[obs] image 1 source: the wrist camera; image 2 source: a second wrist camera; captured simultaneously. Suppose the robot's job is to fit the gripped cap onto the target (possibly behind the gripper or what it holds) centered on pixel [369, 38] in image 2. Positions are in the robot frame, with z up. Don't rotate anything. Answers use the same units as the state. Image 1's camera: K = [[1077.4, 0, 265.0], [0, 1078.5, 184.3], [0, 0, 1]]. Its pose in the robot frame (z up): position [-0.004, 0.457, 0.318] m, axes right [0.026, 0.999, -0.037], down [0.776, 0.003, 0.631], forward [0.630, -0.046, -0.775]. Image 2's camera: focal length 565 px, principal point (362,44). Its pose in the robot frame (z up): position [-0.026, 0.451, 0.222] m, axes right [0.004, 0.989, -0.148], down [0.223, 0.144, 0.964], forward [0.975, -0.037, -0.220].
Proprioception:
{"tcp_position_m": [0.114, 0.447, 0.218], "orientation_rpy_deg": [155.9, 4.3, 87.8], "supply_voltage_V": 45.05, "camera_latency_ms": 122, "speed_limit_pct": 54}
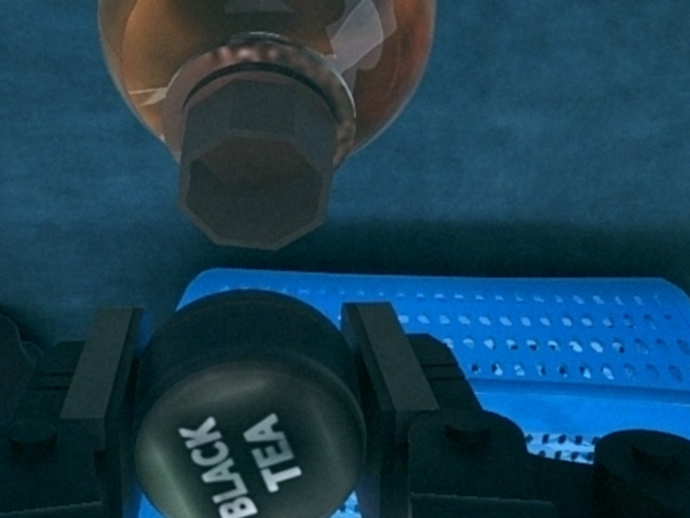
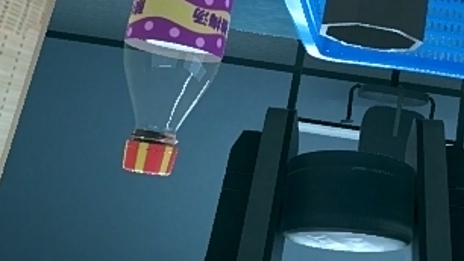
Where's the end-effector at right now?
[0.114, 0.447, 0.218]
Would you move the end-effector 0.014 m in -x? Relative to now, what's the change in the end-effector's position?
[-0.014, 0.000, 0.000]
